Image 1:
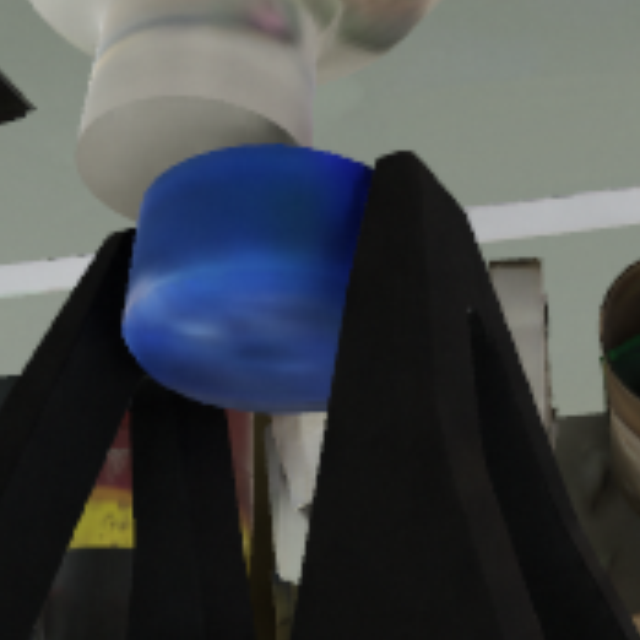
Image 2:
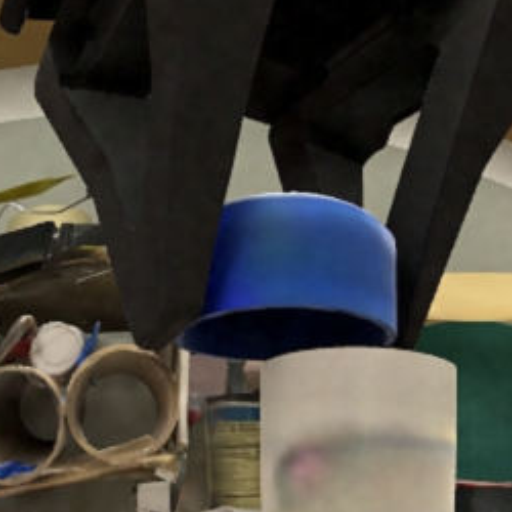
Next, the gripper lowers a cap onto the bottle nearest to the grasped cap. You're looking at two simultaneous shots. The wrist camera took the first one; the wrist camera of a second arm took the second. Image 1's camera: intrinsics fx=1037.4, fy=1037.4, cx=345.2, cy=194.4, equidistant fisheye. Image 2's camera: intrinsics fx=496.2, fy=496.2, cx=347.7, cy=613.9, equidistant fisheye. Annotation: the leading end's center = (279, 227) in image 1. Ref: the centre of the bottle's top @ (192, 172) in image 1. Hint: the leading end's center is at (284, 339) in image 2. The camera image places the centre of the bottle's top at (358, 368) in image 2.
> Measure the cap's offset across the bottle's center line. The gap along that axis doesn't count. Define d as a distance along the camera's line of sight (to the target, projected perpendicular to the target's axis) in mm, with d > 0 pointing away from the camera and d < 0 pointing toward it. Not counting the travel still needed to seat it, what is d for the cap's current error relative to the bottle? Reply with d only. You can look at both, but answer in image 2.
1.9

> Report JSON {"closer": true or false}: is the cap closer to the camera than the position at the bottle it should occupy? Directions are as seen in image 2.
{"closer": false}
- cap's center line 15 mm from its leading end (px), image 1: (270, 363)
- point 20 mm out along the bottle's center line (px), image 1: (172, 350)
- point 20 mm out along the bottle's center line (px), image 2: (358, 228)
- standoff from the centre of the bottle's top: 0.0044 m
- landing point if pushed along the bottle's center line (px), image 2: (284, 371)
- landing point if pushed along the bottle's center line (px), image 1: (281, 191)

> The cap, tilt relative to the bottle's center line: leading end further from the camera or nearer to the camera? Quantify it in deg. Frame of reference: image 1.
nearer, 1 deg
